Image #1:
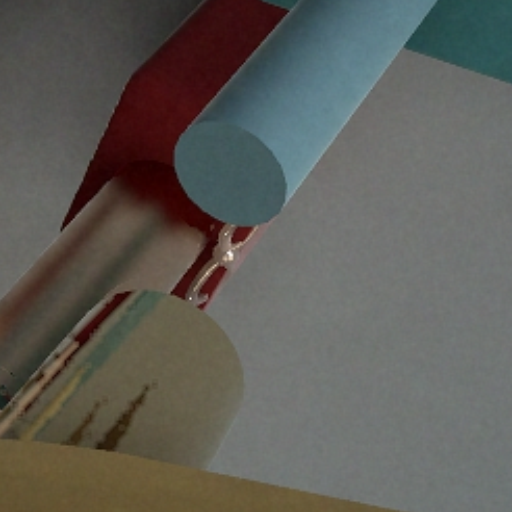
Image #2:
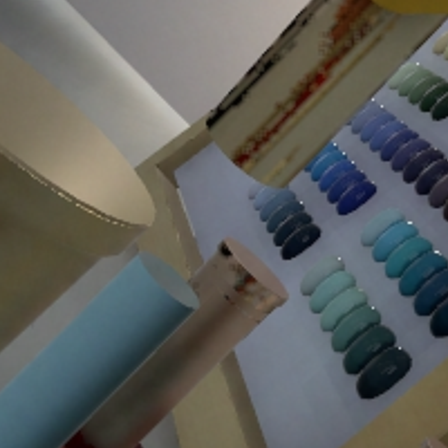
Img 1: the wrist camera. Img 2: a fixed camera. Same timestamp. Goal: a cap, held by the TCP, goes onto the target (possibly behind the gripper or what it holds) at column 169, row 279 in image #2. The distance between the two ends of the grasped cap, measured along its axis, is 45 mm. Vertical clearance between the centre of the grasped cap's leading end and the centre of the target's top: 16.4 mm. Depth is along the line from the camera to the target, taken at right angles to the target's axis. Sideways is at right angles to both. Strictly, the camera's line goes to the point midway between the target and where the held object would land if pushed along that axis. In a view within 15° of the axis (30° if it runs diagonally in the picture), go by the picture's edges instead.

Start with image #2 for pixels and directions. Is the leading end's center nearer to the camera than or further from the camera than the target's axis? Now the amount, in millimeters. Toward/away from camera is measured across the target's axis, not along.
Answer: 3.8 mm further
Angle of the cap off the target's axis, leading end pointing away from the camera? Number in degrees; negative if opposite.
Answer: 14
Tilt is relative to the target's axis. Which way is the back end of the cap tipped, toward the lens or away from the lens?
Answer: Toward the lens
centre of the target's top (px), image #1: (229, 174)
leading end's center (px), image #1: (157, 371)
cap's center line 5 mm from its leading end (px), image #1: (131, 408)
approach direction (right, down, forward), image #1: [0.48, -0.56, 0.68]
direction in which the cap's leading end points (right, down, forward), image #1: [0.36, -0.41, 0.84]
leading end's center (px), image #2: (247, 151)
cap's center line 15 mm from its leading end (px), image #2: (330, 61)
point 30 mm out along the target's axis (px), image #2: (353, 95)
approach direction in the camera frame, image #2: [-0.70, 0.71, -0.06]
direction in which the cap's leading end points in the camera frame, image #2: [-0.68, 0.70, 0.19]
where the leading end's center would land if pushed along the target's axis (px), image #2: (149, 249)
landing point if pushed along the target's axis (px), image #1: (258, 236)
